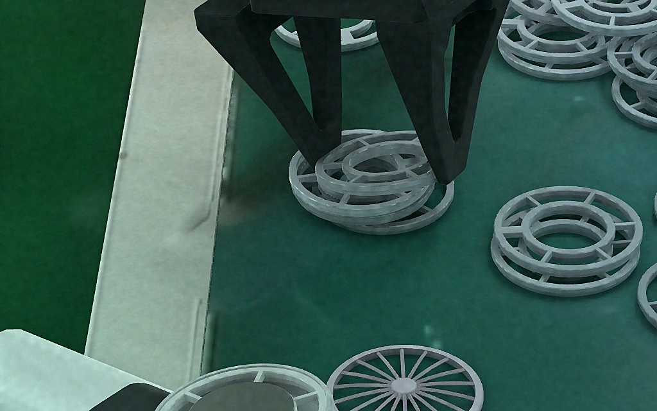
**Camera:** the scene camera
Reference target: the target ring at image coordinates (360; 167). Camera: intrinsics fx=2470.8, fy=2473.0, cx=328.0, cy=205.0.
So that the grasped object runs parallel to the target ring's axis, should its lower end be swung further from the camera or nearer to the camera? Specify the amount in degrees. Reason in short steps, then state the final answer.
If it were straight, the grasped object would be seen about 57° from end-on
It's seen about 69° from end-on
Its top leans 69 - 57 = 12° further from the camera, so its lower end points nearer to the camera
Answer: Further, 12°
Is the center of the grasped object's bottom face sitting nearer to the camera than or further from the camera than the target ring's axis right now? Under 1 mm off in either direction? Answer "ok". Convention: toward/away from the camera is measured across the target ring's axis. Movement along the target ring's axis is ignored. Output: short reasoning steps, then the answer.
Lower end at (389, 168), target ring at (360, 167)
Gap along the axis ≈ 7.7 mm
Pushed straight on, it lands at (389, 186)
Its miss has a component of 20.1 px nearer to the camera
Scale that way ≈ 1.52 px/mm
Offset = 20.1 / 1.52 = 13.2 mm
Answer: Nearer
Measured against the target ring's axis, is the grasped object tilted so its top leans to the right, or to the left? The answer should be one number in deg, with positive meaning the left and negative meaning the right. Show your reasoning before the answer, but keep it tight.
Lower end at (389, 168)
10 mm back along its center line: (385, 143)
If it were straight, that would be at (389, 145)
The difference has a component of 3.2 px to the left
At about 2.81 px/mm, that's 3.2 / 2.81 = 1.1 mm
Its top leans asin(1.1 / 10) = 6° that way, so its lower end points to the right
Answer: 6
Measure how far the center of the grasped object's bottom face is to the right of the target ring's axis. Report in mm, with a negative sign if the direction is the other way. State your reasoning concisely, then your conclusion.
Lower end at (389, 168), target ring at (360, 167)
Gap along the axis ≈ 7.7 mm
Pushed straight on, it lands at (389, 186)
Its miss has a component of 28.5 px to the right
Scale that way ≈ 2.76 px/mm
Offset = 28.5 / 2.76 = 10.3 mm
Answer: 10.3
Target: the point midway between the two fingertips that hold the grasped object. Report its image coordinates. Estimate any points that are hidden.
(389, 172)
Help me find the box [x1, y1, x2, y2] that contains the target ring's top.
[288, 128, 433, 207]
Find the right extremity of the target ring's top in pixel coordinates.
(433, 166)
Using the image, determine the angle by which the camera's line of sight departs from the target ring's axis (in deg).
57°
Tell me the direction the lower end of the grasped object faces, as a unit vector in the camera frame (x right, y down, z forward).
[0.14, 0.92, 0.37]
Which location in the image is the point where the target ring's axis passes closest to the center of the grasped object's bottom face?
(360, 149)
